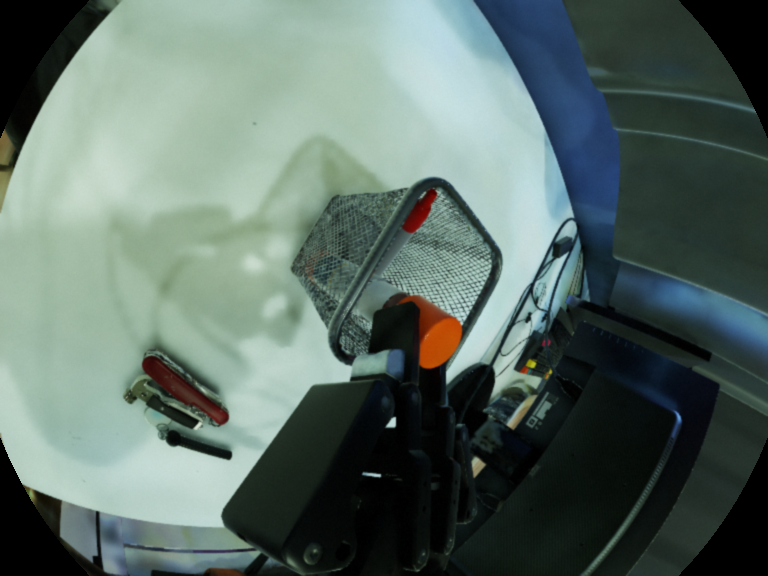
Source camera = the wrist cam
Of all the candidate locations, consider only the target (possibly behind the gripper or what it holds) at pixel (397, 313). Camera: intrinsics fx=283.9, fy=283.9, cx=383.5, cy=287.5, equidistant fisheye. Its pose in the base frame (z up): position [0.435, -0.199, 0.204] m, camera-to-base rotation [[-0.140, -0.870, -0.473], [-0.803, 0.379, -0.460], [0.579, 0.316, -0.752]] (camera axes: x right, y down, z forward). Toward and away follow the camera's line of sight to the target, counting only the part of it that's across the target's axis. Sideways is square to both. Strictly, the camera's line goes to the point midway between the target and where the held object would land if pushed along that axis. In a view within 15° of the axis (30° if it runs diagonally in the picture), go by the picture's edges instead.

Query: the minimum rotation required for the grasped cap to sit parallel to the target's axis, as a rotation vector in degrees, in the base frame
[4, 2, 0]
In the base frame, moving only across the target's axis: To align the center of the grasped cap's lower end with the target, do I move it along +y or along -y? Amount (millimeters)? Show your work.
Move toward the bottom of the picture ≈ 0.4 mm, along [-0.64, 0.77, 0.00]
Move to the far side ≈ -1.6 mm, along [-0.77, -0.64, 0.00]
y: 0.4 × 0.77 + -1.6 × -0.64 = 1.3 mm
Answer: 1.3 mm +y
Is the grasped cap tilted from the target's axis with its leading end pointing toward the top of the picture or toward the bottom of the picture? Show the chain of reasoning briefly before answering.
Leading end at (408, 319)
20 mm back along its center line: (434, 338)
If it were straight, that would be at (436, 336)
The difference has a component of 3.3 px toward the bottom of the picture
At about 2.19 px/mm, that's 3.3 / 2.19 = 1.5 mm
Its rear end leans asin(1.5 / 20) = 4° that way, so its leading end points toward the top of the picture
Answer: up
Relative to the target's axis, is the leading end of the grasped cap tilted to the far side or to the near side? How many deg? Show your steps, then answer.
Leading end at (408, 319)
20 mm back along its center line: (434, 338)
If it were straight, that would be at (436, 336)
The difference has a component of 0.5 px to the near side
At about 1.24 px/mm, that's 0.5 / 1.24 = 0.4 mm
Its rear end leans asin(0.4 / 20) = 1° that way, so its leading end points to the far side
Answer: 1 deg to the far side
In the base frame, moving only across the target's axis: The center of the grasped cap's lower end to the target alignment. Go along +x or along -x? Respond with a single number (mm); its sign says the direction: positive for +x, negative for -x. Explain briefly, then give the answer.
Move toward the bottom of the picture ≈ 0.4 mm, along [-0.64, 0.77, 0.00]
Move to the far side ≈ -1.6 mm, along [-0.77, -0.64, 0.00]
x: 0.4 × -0.64 + -1.6 × -0.77 = 1.0 mm
Answer: +1.0
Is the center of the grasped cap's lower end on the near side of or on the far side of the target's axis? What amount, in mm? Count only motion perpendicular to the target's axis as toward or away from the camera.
1.6 mm to the far side
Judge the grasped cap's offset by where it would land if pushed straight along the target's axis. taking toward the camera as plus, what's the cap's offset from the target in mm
-1.6 mm
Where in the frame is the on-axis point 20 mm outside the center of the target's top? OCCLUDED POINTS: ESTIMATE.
(423, 329)
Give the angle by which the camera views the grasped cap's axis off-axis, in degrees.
48
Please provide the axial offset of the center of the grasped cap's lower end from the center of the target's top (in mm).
7.0
